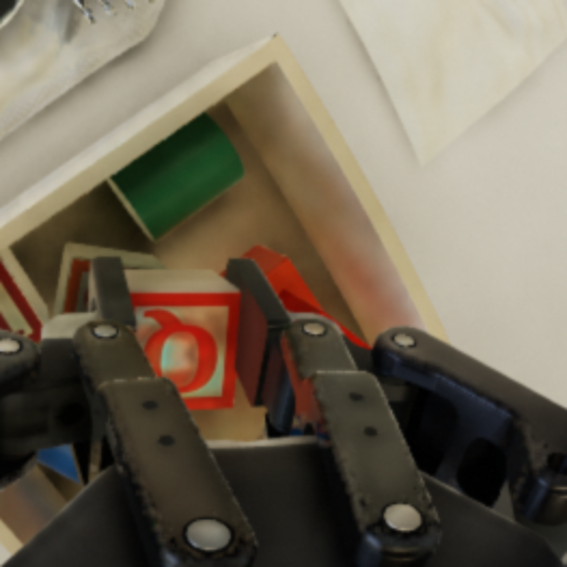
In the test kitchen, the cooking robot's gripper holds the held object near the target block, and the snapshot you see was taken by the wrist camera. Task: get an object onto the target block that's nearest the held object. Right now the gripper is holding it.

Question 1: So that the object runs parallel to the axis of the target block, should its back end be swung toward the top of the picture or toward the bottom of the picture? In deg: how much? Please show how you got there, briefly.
Leading end at (158, 322)
20 mm back along its center line: (172, 341)
If it were straight, that would be at (173, 342)
The difference has a component of 0.8 px toward the top of the picture
At about 3.78 px/mm, that's 0.8 / 3.78 = 0.2 mm
Its back end leans asin(0.2 / 20) = 1° that way, so its leading end points toward the bottom of the picture
Answer: down, 1 deg

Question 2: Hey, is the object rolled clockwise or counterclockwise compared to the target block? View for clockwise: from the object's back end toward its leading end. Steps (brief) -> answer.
Across its leading end, its midline runs from (105, 322) to (210, 321)
Matched to the target block, that would run from (105, 314) to (209, 328)
So it's rolled about 8° counterclockwise
Answer: counterclockwise

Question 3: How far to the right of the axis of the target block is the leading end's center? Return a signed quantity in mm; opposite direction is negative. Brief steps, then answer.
Leading end at (158, 322), target block at (114, 315)
Gap along the axis ≈ 6.0 mm
Pushed straight on, it lands at (154, 316)
Its miss has a component of 40.3 px right
Scale that way ≈ 3.44 px/mm
Offset = 40.3 / 3.44 = 11.7 mm
Answer: 11.7

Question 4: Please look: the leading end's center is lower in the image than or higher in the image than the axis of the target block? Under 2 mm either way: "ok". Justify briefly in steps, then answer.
Leading end at (158, 322), target block at (114, 315)
Gap along the axis ≈ 6.0 mm
Pushed straight on, it lands at (154, 316)
Its miss has a component of 2.2 px toward the bottom of the picture
Scale that way ≈ 3.35 px/mm
Offset = 2.2 / 3.35 = 0.7 mm
Answer: ok

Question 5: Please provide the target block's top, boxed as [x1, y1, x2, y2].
[53, 256, 174, 370]
